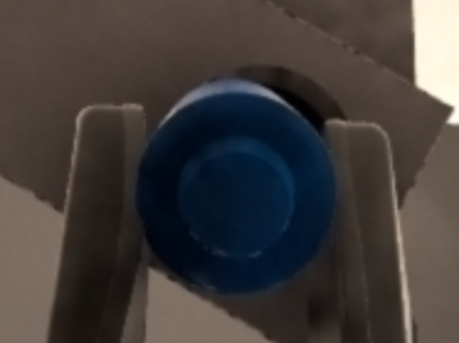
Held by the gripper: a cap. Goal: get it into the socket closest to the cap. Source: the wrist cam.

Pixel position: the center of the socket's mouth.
[261, 158]
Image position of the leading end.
[231, 152]
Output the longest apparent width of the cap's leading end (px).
148
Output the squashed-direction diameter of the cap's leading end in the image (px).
146
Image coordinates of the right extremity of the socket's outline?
[356, 158]
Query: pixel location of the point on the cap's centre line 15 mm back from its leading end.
[234, 177]
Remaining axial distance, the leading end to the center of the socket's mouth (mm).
Hard to tell from nearly end-on: about 2 to 18 mm. A look from the side would settle it.
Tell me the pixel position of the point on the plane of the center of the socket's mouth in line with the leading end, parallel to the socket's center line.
[228, 163]
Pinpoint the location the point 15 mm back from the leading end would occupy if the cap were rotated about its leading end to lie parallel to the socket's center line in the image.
[235, 140]
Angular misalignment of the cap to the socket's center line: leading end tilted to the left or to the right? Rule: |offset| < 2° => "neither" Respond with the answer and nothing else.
neither
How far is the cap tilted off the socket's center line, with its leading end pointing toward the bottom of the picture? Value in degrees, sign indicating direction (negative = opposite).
-14.2
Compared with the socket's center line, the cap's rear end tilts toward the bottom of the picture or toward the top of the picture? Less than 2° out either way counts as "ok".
down
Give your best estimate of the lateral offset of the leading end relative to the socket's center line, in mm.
4.2
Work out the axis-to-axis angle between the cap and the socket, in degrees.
14.2
